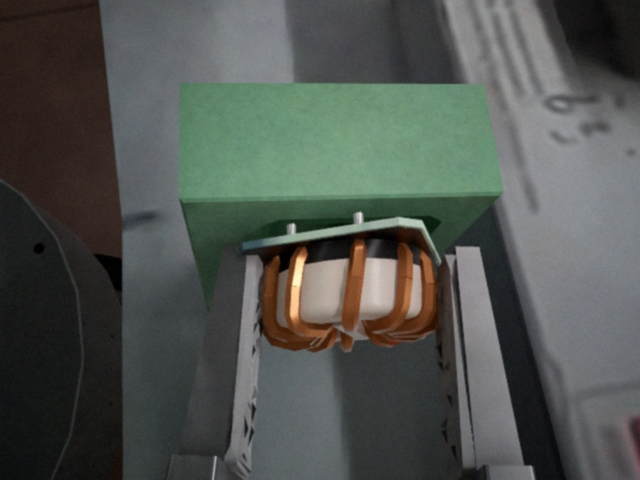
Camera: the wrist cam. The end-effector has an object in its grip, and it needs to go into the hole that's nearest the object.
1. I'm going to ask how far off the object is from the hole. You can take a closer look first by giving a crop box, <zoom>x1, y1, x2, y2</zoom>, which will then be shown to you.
<zoom>120, 70, 500, 450</zoom>
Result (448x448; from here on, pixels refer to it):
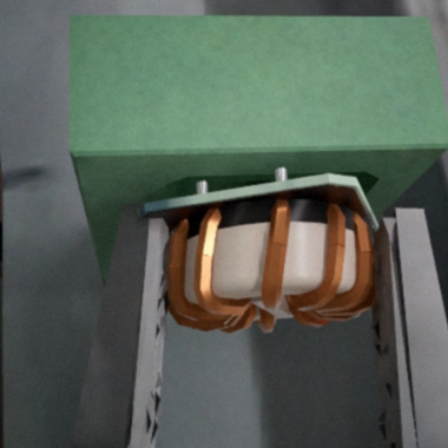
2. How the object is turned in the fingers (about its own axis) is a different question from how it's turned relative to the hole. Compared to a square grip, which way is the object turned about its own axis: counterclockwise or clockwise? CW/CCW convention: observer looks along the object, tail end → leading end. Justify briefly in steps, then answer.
Across its leading end, its midline runs from [223, 205] to [305, 193]
Square in the fingers, that would run from [221, 202] to [305, 197]
So it's rolled about 16° counterclockwise
So: Counterclockwise
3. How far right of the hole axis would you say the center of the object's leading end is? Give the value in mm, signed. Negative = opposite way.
0.6
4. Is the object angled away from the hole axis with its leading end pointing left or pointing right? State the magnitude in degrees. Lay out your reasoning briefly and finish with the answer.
Leading end at [263, 199]
20 mm back along its center line: [272, 313]
If it were straight, that would be at [273, 313]
The difference has a component of 1.9 px left
At about 6.04 px/mm, that's 1.9 / 6.04 = 0.3 mm
Its tail end leans asin(0.3 / 20) = 1° that way, so its leading end points right
So: Right, 1°
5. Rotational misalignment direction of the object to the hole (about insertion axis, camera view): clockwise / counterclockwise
counterclockwise
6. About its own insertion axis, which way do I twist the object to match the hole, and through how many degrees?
Clockwise, through 25 degrees.
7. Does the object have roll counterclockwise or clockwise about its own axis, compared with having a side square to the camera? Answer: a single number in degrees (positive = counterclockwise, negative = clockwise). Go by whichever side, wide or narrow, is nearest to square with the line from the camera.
14
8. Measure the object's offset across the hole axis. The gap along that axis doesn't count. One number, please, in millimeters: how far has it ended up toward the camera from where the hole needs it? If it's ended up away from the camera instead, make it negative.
+12.0 mm
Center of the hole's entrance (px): [261, 209]
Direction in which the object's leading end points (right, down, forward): [-0.06, -0.95, 0.32]
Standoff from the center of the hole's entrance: 2.1 mm
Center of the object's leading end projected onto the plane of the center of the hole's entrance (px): [262, 188]
